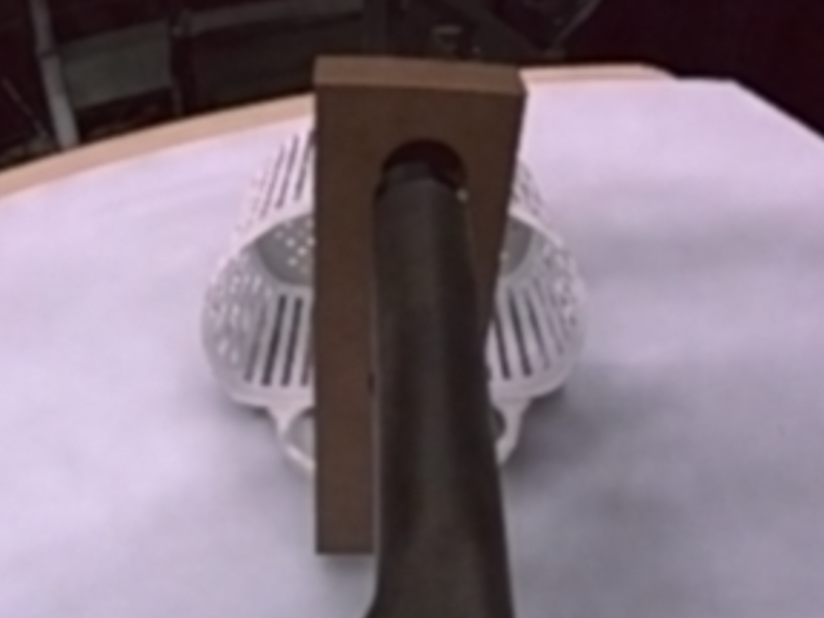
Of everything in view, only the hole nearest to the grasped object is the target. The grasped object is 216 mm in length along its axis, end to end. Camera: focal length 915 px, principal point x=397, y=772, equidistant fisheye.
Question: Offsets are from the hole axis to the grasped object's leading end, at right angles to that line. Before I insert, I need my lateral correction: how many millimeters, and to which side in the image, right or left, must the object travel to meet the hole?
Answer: 1.7 mm, right
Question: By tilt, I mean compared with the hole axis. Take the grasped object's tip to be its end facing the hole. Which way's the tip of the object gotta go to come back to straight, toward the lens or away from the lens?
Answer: Away
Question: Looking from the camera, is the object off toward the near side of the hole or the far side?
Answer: Near side
